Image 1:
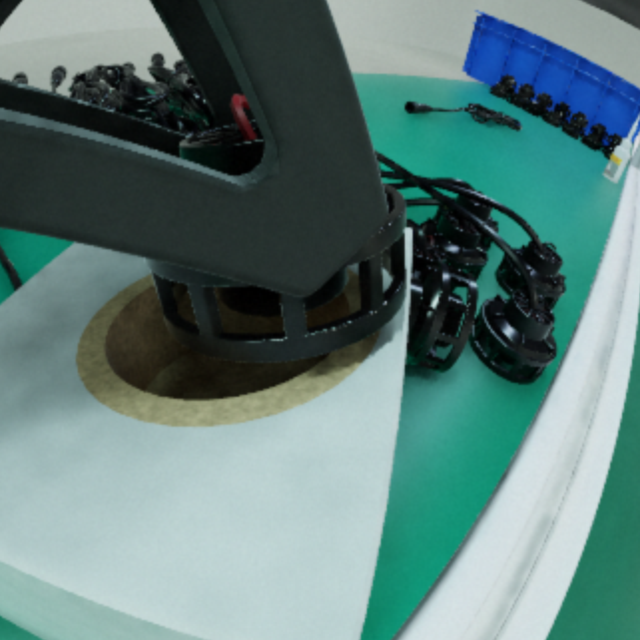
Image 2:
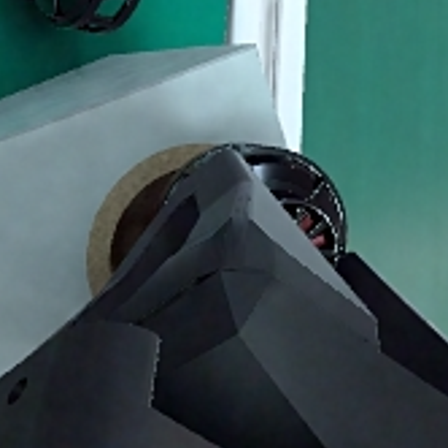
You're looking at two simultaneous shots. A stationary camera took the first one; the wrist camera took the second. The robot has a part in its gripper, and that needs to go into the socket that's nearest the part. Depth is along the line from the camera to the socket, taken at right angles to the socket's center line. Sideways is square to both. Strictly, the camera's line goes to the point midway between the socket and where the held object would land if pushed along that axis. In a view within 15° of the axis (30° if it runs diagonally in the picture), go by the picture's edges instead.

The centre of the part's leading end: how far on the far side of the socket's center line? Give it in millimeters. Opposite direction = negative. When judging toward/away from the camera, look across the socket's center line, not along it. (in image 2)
3.8
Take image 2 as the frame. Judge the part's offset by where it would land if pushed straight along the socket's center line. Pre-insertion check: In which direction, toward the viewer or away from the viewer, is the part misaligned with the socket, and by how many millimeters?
Away from the viewer, 3.8 mm
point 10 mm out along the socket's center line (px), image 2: (217, 267)
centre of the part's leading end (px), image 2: (237, 229)
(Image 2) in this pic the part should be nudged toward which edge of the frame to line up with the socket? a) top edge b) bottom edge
b
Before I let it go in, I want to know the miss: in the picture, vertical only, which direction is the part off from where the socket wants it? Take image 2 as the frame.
Up
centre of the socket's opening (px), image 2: (198, 256)
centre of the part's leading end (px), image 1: (283, 291)
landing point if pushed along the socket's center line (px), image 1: (285, 308)
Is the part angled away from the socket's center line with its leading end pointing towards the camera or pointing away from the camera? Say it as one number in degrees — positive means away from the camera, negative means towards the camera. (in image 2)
3.1
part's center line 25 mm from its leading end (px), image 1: (257, 134)
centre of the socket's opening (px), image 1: (224, 315)
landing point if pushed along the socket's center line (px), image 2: (231, 226)
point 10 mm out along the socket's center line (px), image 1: (213, 260)
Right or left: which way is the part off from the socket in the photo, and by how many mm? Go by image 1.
Right, 10.0 mm
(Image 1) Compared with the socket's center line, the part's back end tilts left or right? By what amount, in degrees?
left, 2.0°
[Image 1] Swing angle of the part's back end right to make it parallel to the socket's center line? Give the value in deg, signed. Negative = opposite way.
2.0
